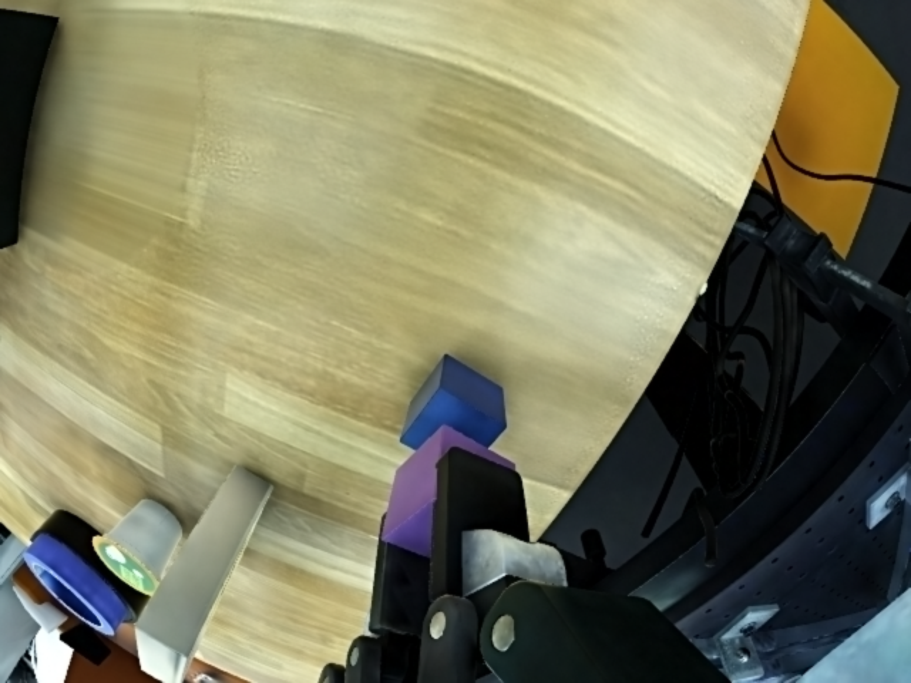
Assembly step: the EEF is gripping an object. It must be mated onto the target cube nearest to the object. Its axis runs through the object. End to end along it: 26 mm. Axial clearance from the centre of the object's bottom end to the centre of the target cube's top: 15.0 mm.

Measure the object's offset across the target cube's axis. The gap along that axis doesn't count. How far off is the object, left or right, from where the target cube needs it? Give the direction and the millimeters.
1.6 mm right
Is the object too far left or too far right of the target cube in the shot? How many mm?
Right, 1.6 mm
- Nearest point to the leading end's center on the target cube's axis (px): (449, 465)
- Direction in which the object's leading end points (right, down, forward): [0.06, -0.52, 0.85]
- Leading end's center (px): (454, 467)
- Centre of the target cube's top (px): (452, 435)
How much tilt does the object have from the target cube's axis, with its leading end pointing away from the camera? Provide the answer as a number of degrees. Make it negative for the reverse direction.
-8
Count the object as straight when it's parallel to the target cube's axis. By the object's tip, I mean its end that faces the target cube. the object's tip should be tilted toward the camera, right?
no
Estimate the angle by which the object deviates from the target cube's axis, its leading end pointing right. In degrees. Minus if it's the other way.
0
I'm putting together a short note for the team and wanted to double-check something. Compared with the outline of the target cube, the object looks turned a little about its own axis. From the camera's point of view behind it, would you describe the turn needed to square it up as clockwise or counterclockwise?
Counterclockwise
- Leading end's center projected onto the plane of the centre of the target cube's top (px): (456, 437)
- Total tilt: 8°
